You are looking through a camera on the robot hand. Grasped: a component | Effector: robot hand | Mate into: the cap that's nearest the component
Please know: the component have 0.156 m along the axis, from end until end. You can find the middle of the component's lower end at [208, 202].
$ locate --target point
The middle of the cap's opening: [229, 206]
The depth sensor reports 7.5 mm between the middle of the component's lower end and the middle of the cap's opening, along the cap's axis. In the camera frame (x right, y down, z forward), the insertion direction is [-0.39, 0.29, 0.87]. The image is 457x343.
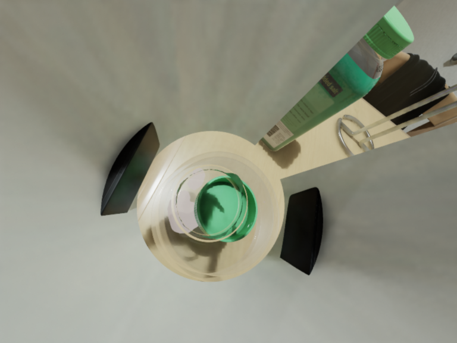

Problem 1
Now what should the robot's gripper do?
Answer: Swing the component's rear end 13° farther from the camera, pivoting on its leading end. Shift the component 9.6 mm down in the image and 19.5 mm farther from the camera. Then push it straight in.
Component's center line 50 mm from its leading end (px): [217, 199]
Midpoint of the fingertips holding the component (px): [237, 149]
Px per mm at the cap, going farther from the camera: 1.0
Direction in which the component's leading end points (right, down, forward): [-0.20, 0.20, 0.96]
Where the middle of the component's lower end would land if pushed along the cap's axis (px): [206, 203]
